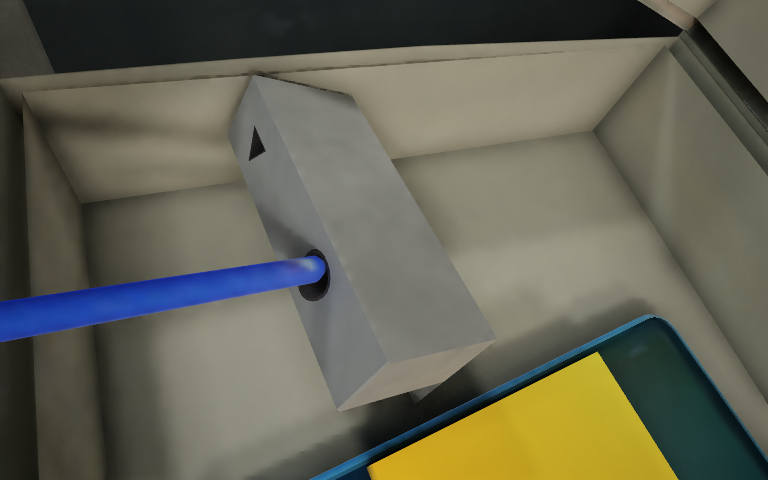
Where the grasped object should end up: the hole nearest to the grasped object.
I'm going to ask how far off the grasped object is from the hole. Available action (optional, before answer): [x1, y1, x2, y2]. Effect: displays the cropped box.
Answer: [130, 130, 360, 360]
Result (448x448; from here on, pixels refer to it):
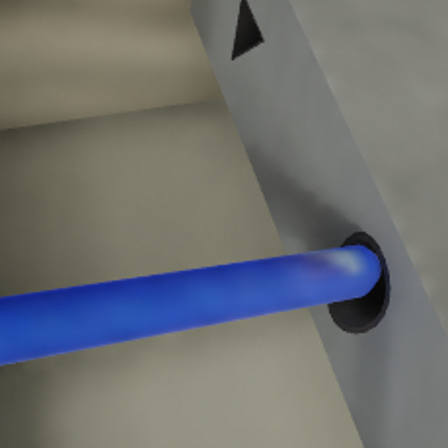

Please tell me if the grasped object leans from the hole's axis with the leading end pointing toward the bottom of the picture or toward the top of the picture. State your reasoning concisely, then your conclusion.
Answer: Leading end at [371, 270]
30 mm back along its center line: [122, 312]
If it were straight, that would be at [117, 284]
The difference has a component of 28.5 px toward the bottom of the picture
At about 10.18 px/mm, that's 28.5 / 10.18 = 2.8 mm
Its tail end leans asin(2.8 / 30) = 5° that way, so its leading end points toward the top of the picture
Answer: up

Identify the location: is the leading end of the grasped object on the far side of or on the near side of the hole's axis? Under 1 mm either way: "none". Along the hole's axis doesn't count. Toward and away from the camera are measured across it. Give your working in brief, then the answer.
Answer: Leading end at [371, 270], hole at [356, 287]
Gap along the axis ≈ 0.1 mm
Pushed straight in, it lands at [372, 269]
Its miss has a component of 17.0 px to the near side
Scale that way ≈ 4.64 px/mm
Offset = 17.0 / 4.64 = 3.7 mm
Answer: near side

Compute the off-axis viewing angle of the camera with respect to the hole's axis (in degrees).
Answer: 57

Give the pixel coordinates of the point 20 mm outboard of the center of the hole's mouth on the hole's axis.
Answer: [200, 298]

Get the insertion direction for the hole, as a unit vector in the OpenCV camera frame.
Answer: [0.75, -0.01, 0.66]

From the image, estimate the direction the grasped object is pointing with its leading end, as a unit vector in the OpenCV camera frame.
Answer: [0.73, -0.10, 0.67]

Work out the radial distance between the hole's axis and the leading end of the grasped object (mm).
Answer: 4.2
